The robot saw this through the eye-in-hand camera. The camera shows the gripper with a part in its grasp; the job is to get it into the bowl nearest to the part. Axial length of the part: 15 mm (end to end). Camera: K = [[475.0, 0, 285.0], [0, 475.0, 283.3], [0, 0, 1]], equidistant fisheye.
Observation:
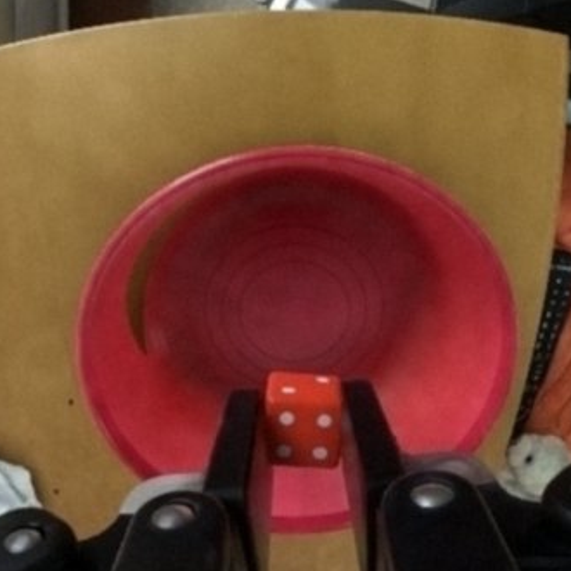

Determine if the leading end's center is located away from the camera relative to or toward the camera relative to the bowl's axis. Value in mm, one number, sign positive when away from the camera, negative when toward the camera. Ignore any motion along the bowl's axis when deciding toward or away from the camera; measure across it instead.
-8.3
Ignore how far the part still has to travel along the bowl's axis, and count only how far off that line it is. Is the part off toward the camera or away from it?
toward
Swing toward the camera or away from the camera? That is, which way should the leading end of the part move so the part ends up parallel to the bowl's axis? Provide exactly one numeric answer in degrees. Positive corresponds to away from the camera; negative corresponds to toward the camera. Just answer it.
-13
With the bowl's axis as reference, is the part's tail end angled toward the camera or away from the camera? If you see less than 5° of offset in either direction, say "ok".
toward
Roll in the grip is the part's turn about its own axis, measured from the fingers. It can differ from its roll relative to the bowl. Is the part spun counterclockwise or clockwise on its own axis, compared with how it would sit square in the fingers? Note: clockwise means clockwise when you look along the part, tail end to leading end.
clockwise
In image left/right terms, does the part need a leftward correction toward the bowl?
No
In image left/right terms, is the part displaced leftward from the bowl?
Yes
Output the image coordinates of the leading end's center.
(302, 404)
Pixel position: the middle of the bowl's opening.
(303, 388)
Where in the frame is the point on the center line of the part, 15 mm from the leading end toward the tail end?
(303, 435)
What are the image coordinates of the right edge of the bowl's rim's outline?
(512, 358)
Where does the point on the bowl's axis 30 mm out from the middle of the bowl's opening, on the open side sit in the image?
(312, 469)
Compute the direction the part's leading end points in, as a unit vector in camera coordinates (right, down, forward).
[0.01, -0.15, 0.99]
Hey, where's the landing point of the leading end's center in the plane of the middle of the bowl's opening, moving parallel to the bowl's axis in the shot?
(297, 361)
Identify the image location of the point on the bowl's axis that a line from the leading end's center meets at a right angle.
(308, 432)
